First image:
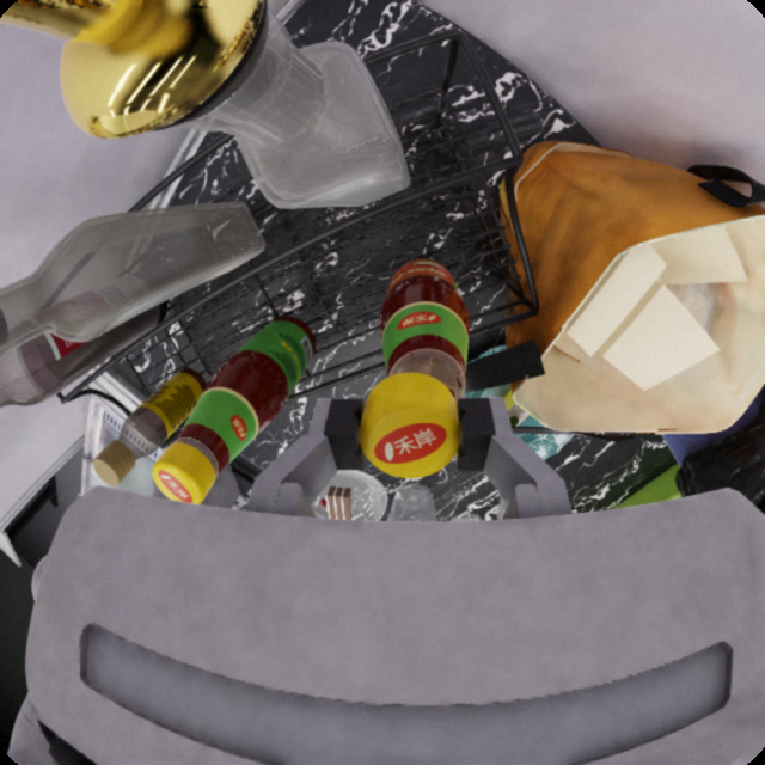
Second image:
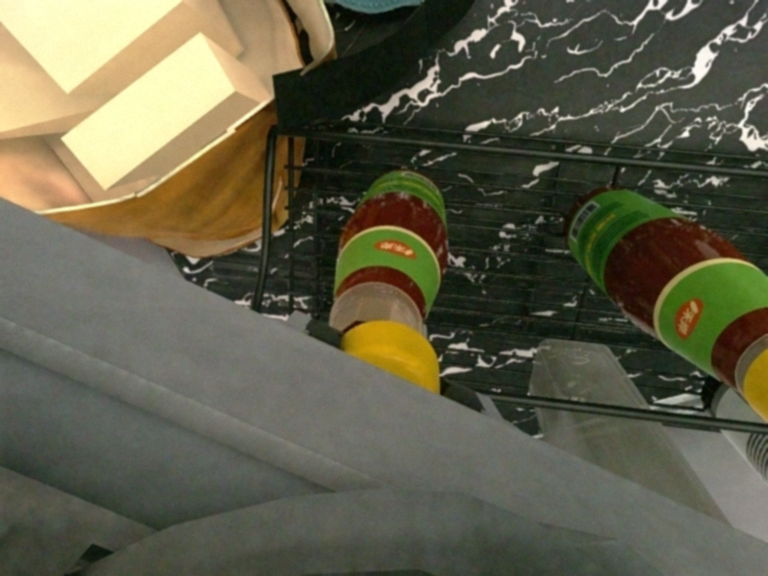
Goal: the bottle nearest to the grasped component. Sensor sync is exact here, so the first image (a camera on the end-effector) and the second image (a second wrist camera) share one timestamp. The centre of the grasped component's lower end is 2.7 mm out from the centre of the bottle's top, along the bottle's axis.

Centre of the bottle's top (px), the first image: (427, 410)
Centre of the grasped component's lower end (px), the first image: (410, 413)
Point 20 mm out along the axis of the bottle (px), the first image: (428, 445)
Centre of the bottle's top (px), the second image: (368, 354)
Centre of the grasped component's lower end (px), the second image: (384, 368)
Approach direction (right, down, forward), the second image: [0.09, -0.38, 0.92]
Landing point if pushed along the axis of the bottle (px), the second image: (385, 363)
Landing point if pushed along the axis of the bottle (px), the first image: (410, 408)
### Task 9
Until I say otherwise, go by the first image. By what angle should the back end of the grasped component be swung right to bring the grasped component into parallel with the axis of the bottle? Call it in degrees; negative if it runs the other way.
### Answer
0
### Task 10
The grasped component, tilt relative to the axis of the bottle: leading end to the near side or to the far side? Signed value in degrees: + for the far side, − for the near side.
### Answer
-1
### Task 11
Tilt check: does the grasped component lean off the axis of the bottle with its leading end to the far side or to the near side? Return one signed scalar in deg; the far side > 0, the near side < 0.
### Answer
-1
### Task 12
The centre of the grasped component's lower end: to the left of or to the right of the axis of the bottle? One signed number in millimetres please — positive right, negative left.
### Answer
-5.7
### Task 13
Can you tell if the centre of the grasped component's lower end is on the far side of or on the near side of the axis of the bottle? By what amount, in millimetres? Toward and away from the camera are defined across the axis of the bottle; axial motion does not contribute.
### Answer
0.5 mm to the near side
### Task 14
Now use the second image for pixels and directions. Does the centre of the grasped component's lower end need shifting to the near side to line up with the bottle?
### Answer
Yes
